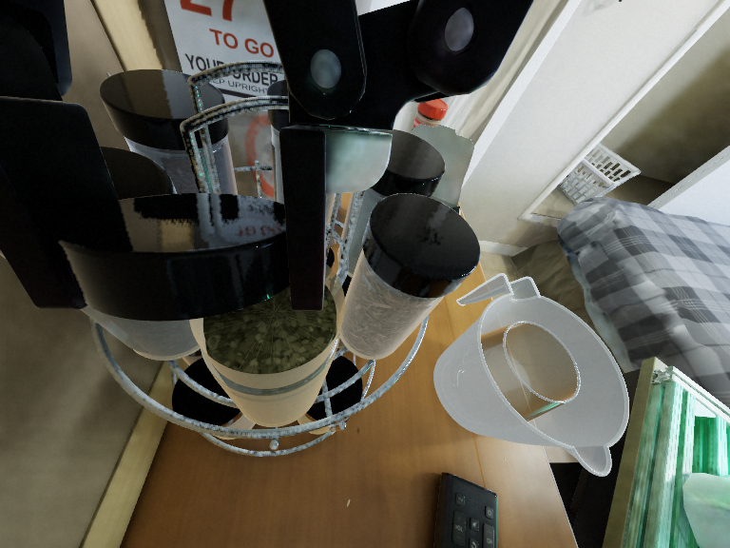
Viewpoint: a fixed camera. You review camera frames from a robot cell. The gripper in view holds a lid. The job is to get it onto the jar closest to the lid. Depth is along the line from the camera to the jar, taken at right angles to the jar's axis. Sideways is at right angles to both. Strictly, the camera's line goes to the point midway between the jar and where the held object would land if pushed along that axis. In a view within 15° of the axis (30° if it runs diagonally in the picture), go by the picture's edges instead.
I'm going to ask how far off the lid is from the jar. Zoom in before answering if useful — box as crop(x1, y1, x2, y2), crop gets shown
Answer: crop(0, 40, 440, 480)
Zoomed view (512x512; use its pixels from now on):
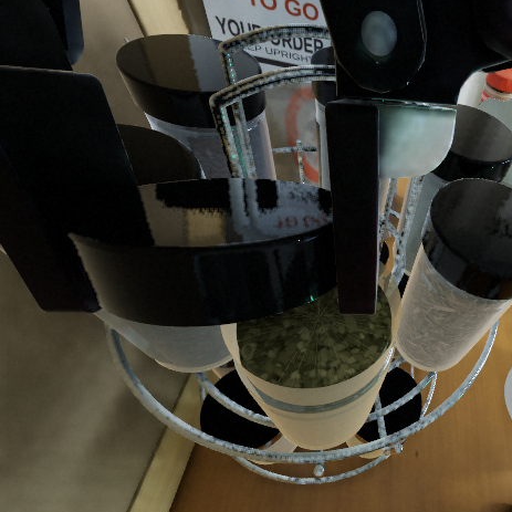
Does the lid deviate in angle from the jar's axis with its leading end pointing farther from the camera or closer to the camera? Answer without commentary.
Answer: closer
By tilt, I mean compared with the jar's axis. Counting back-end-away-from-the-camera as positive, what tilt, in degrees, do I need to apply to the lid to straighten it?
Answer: -26.5 degrees
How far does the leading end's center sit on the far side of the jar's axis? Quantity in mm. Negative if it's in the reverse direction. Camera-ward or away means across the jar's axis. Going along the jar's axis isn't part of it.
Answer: 9.9
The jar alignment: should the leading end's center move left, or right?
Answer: right
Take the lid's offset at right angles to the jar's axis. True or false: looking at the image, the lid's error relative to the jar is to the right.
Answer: False
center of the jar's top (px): (319, 316)
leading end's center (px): (243, 261)
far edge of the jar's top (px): (303, 259)
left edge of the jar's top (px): (235, 338)
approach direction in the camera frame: [-0.23, 0.57, 0.78]
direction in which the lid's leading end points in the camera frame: [-0.10, 0.88, 0.46]
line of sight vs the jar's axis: 27.3°
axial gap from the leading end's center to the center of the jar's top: 14.7 mm
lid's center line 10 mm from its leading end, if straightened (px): (230, 229)
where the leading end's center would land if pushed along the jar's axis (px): (256, 296)
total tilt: 26.9°
